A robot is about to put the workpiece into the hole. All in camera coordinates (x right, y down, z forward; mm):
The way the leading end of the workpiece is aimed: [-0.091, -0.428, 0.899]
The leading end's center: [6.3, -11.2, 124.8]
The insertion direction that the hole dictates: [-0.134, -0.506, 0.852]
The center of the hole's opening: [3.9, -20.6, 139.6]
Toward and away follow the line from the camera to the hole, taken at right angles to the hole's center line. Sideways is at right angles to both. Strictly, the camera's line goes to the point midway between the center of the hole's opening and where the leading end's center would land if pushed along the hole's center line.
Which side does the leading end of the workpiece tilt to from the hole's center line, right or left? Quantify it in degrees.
Right, 0.4°

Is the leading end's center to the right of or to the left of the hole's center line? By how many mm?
Left, 0.2 mm

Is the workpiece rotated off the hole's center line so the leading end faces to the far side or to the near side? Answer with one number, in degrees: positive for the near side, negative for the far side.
-5.8

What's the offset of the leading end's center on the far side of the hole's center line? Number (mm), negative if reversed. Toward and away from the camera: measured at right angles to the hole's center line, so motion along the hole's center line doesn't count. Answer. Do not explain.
0.5
